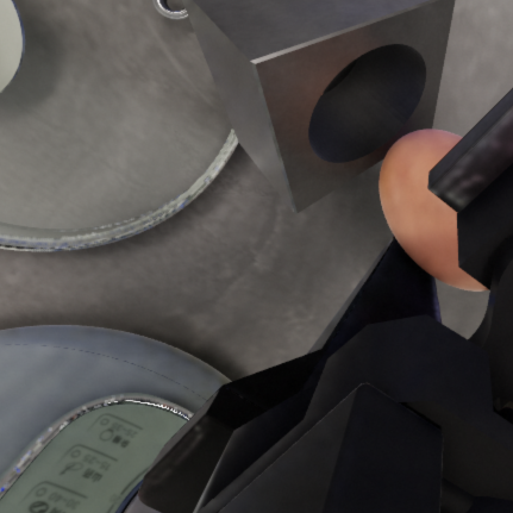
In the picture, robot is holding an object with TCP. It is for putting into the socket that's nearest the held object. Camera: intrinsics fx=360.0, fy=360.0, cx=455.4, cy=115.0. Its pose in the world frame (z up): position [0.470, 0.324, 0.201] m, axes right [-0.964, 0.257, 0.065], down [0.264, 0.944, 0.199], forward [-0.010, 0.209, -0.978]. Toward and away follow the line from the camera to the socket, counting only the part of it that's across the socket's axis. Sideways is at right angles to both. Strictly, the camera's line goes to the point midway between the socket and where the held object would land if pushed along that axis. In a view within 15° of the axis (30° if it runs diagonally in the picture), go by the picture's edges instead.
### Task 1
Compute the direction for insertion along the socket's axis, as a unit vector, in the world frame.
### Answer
[0.53, -0.64, -0.55]

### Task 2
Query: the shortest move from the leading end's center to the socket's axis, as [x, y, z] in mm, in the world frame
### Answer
[0.9, -17.8, 21.6]

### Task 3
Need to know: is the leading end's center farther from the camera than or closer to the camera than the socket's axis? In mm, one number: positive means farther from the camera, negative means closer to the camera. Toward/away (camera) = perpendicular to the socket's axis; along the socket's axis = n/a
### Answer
28

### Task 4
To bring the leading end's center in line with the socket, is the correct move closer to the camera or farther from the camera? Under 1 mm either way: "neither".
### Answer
Closer
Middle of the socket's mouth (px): (374, 107)
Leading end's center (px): (401, 142)
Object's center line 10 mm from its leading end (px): (416, 161)
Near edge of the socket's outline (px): (338, 73)
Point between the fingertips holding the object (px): (452, 192)
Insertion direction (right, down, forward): [-0.71, -0.57, 0.40]
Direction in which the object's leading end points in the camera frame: [-0.62, -0.69, 0.37]
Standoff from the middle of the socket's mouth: 1 mm
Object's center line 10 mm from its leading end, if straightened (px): (419, 158)
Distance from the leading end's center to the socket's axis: 28 mm
